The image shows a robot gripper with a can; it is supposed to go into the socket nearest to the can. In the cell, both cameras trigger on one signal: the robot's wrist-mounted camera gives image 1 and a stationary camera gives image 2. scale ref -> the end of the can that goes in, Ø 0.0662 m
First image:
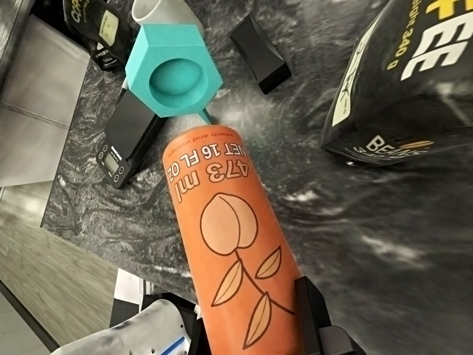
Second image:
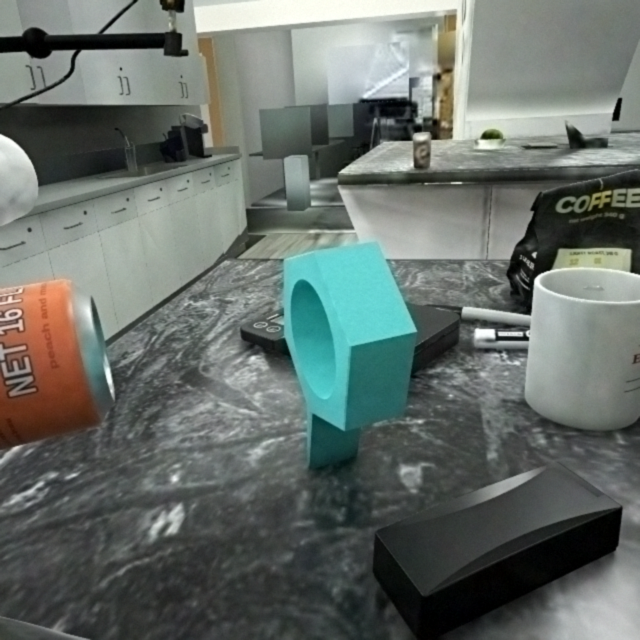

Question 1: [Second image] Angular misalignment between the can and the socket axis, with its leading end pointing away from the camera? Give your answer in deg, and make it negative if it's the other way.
-1
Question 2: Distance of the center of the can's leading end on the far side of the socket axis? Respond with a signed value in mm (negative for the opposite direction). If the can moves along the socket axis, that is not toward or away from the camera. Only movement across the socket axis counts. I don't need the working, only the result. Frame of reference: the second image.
-21.6
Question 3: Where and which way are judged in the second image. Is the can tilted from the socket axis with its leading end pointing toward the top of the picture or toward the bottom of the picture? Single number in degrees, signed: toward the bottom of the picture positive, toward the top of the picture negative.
-1
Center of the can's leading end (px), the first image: (200, 144)
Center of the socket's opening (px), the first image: (179, 86)
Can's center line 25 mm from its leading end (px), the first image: (209, 169)
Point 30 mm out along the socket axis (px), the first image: (186, 104)
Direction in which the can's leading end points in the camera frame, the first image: [-0.34, -0.86, 0.37]
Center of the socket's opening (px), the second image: (311, 339)
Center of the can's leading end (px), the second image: (103, 348)
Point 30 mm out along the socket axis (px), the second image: (258, 350)
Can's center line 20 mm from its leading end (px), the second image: (54, 358)
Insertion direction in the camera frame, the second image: [0.92, -0.18, 0.34]
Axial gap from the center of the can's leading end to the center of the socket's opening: 104.2 mm
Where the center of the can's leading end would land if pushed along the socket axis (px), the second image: (318, 307)
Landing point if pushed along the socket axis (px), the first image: (173, 65)
